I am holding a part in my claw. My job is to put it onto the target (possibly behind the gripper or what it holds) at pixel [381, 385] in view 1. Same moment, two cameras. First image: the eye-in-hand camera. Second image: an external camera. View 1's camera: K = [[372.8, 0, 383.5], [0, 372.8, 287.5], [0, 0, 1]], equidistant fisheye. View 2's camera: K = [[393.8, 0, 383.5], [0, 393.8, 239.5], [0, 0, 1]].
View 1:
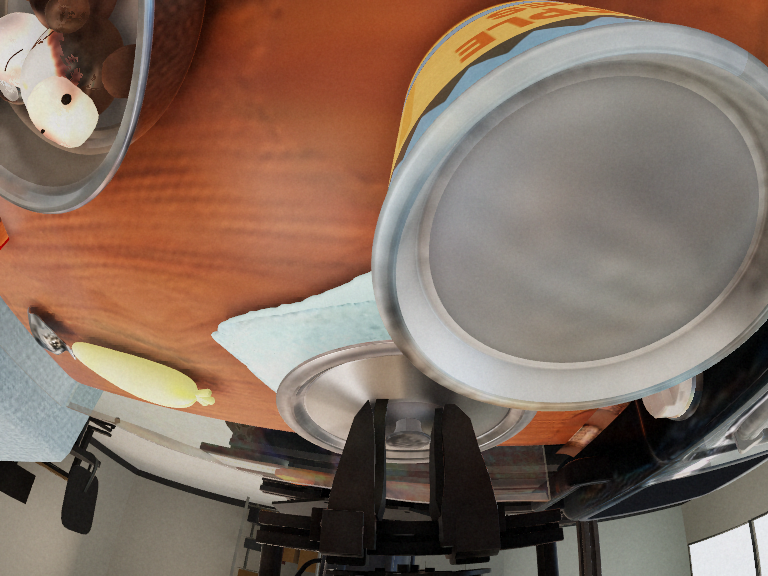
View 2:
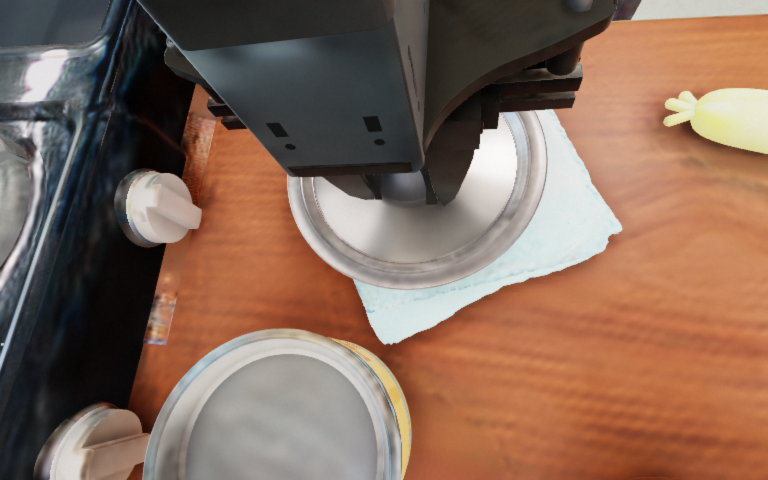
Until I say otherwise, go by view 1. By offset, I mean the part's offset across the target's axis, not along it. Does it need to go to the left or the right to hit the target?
left
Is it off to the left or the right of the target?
right
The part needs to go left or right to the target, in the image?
Left
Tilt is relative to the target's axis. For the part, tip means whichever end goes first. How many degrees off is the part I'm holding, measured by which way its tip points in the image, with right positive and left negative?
-3°
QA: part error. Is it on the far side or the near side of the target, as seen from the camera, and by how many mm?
Near side, 2.5 mm
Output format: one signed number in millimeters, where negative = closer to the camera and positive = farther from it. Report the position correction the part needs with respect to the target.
2.5
